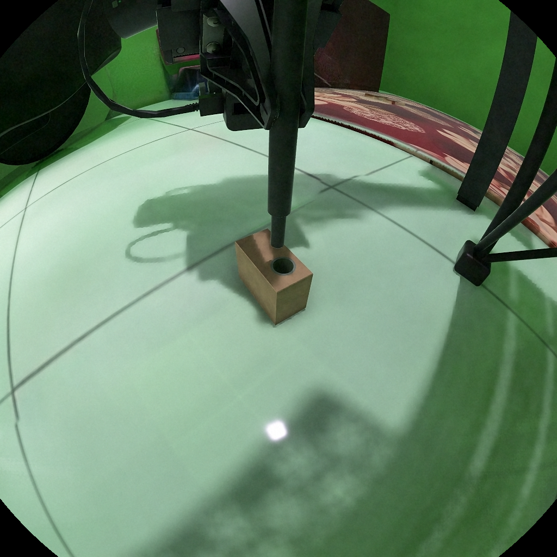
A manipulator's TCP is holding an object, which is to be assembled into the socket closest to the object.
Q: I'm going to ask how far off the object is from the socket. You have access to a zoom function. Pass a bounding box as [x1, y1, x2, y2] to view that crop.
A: [220, 190, 330, 300]
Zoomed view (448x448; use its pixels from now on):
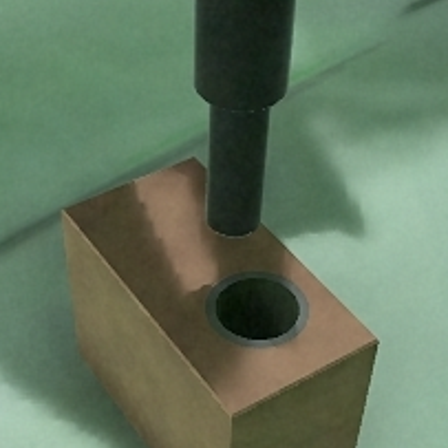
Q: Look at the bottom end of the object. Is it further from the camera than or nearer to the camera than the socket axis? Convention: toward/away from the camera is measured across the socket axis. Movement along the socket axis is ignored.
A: further
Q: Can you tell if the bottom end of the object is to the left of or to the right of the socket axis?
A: left
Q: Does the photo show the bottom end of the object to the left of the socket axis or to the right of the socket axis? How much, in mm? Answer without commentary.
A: left, 4.1 mm
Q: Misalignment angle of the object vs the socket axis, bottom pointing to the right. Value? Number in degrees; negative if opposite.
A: -1
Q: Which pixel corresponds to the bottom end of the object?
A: (233, 221)
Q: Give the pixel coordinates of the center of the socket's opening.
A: (257, 308)
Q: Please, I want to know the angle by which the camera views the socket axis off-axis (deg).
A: 43°
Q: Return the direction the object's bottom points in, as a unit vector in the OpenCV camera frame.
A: [-0.04, 0.64, 0.77]
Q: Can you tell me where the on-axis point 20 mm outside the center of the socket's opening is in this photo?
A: (264, 206)
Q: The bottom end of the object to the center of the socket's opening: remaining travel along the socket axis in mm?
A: 15.6 mm
